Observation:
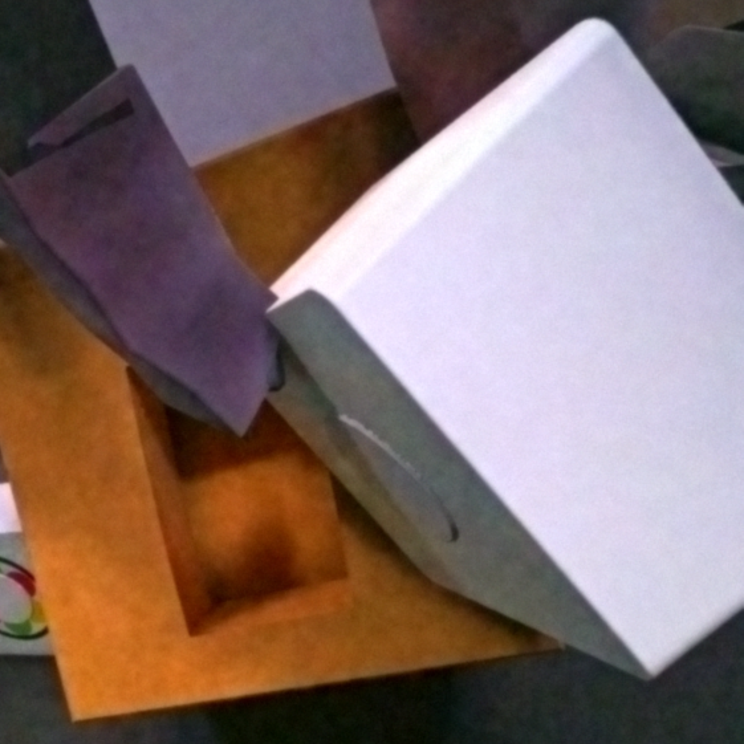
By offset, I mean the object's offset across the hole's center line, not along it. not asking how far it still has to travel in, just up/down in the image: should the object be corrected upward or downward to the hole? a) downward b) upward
a

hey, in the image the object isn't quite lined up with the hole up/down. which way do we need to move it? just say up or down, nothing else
down

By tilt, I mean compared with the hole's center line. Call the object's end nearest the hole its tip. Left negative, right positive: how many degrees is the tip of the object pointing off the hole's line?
-17°

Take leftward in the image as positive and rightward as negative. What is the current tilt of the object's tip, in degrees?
17°

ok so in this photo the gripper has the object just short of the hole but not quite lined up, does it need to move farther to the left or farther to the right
farther to the left

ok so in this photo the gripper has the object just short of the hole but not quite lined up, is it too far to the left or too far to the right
too far to the right

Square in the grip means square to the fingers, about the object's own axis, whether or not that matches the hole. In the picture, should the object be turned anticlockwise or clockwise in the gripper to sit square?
clockwise

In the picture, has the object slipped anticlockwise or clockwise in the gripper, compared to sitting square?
anticlockwise

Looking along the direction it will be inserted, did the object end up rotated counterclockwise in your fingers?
Yes

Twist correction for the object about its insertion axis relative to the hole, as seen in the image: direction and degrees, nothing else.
clockwise 29°

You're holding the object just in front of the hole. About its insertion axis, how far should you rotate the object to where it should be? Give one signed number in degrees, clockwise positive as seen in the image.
+29°
